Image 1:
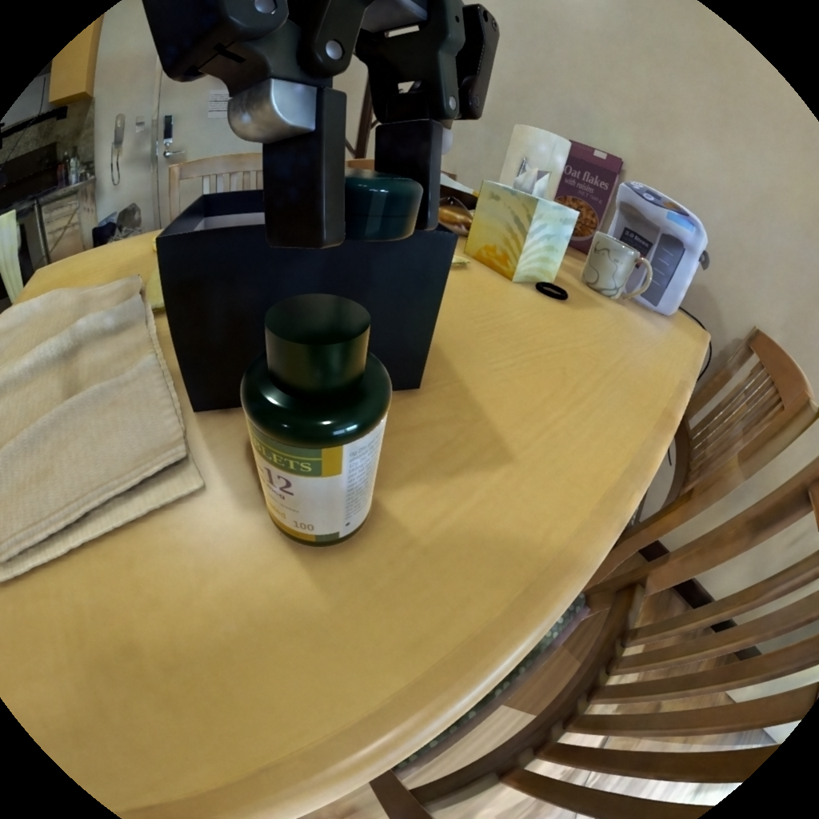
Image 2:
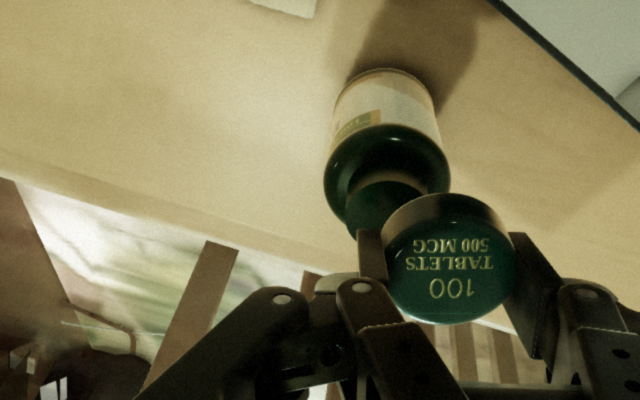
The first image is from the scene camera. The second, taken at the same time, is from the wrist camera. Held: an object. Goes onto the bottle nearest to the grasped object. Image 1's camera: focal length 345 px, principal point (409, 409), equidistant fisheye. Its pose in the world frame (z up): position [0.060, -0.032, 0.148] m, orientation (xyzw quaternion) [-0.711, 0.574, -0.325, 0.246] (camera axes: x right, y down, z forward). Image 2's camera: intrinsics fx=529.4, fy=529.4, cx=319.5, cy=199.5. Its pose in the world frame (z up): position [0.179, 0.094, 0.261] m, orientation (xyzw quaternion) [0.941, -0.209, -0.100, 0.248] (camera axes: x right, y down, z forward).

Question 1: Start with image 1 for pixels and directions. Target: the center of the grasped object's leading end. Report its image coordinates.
(347, 223)

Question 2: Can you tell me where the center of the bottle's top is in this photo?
(317, 315)

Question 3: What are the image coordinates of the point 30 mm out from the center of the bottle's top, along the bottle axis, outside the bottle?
(324, 212)

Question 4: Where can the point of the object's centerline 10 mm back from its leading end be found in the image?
(351, 191)

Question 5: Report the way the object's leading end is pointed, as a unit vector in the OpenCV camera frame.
[-0.19, 0.72, 0.67]

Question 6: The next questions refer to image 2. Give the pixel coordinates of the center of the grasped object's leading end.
(441, 246)

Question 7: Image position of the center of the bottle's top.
(388, 218)

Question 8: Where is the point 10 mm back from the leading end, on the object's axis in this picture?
(445, 266)

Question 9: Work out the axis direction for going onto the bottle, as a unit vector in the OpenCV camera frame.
[0.09, -0.51, 0.86]

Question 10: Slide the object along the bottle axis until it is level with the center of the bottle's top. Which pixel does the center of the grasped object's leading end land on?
(434, 205)

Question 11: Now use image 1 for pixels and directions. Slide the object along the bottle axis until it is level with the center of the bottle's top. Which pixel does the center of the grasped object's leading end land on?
(340, 294)

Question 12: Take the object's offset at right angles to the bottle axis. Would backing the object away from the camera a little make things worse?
Yes

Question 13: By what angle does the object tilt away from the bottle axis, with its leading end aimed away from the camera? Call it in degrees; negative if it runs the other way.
0

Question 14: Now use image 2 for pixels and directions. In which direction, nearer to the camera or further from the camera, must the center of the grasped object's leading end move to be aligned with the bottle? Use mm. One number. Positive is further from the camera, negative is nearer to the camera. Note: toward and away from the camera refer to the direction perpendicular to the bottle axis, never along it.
3.1
